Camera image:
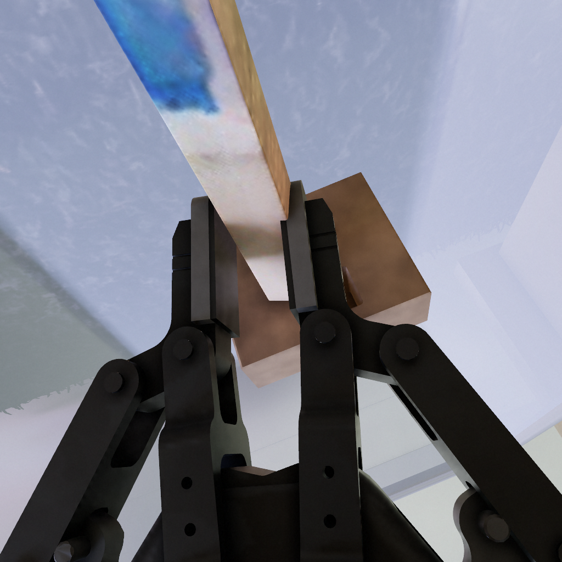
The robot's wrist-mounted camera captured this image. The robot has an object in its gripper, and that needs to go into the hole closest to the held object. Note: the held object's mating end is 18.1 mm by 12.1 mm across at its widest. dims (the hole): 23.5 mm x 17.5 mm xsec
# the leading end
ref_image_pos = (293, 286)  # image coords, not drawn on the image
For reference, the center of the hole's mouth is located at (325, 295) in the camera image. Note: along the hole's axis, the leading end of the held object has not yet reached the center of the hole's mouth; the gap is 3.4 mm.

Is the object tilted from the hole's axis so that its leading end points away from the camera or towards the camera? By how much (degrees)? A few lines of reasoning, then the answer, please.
If it were straight, the object would be seen about 29° from end-on
It's seen about 26° from end-on
Its back end leans 29 - 26 = 3° towards the camera, so its leading end points away from the camera
So: away, 3°
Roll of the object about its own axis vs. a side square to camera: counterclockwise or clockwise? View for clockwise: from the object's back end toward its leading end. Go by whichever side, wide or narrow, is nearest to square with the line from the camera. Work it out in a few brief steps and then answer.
Across its leading end, its midline runs from (270, 286) to (317, 286)
Square to the camera, that would run from (271, 295) to (315, 277)
So it's rolled about 25° clockwise
So: clockwise
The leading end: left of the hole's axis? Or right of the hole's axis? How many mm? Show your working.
Leading end at (293, 286), hole at (325, 295)
Gap along the axis ≈ 3.4 mm
Pushed straight in, it lands at (295, 290)
Its miss has a component of 26.9 px left
Scale that way ≈ 2.67 px/mm
Offset = 26.9 / 2.67 = 10.1 mm
So: left, 10.1 mm
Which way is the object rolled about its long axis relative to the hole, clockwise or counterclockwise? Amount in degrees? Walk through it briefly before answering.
Across its leading end, its midline runs from (270, 286) to (317, 286)
Matched to the hole, that would run from (271, 295) to (315, 277)
So it's rolled about 24° clockwise
So: clockwise, 24°
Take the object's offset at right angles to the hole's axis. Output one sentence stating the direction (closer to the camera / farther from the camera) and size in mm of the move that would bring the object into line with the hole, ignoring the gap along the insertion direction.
Move it 6.1 mm closer to the camera.
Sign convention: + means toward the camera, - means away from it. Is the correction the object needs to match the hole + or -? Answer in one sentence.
The correction is +.
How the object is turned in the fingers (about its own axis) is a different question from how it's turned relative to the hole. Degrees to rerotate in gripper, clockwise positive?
-8°
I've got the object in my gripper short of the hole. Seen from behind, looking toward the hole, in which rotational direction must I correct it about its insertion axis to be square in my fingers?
Counter-clockwise
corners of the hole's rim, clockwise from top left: (288, 288), (345, 265), (364, 303), (304, 327)
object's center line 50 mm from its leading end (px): (262, 213)
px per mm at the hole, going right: 2.7
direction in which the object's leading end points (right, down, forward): [0.20, 0.42, 0.89]
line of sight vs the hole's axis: 27°
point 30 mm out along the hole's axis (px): (313, 254)
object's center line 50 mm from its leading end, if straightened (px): (261, 206)
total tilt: 3°
